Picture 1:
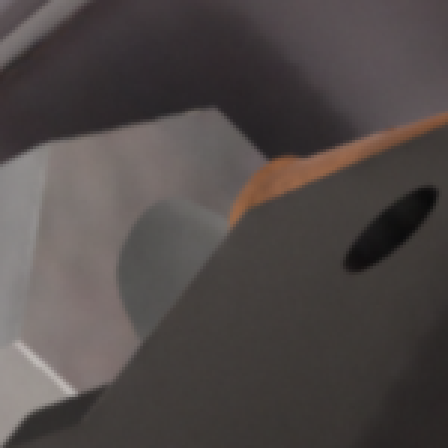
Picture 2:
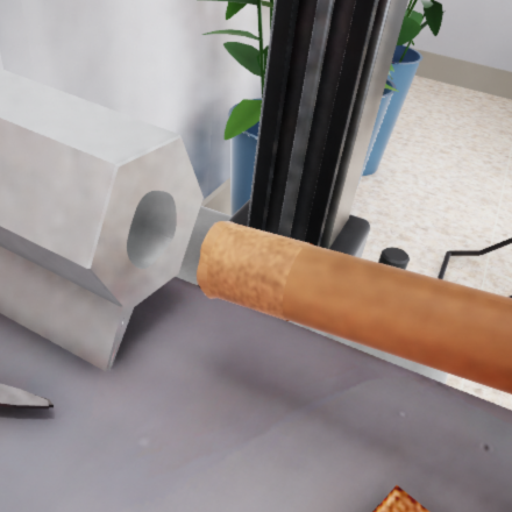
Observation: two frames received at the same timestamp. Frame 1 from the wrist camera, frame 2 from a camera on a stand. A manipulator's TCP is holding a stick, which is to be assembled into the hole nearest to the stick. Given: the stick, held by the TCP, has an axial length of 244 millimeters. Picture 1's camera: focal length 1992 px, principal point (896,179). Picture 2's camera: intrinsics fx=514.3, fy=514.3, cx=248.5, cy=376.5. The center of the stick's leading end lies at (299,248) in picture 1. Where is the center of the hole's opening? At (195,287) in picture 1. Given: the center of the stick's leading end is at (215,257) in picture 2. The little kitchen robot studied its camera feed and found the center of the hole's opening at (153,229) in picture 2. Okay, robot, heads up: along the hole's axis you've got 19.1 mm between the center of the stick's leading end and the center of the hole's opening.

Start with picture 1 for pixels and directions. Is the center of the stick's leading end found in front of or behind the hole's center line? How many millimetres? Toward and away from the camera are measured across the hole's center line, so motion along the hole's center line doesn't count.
behind, 0.2 mm

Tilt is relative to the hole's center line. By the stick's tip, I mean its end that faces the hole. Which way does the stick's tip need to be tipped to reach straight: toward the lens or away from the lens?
Toward the lens, by 7°.

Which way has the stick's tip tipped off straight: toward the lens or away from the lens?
Away from the lens, by 7°.

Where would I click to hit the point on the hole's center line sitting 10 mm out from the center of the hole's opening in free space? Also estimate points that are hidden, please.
(247,266)

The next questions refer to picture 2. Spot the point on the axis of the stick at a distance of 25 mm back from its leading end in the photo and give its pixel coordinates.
(309,285)

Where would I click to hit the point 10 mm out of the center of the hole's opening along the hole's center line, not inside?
(185,243)

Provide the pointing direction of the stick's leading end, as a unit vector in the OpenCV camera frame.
[-0.87, -0.34, 0.37]

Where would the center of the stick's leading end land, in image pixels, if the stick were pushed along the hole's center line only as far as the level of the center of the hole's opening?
(152,229)

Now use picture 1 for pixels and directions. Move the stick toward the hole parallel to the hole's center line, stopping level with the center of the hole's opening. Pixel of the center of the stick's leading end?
(198,288)
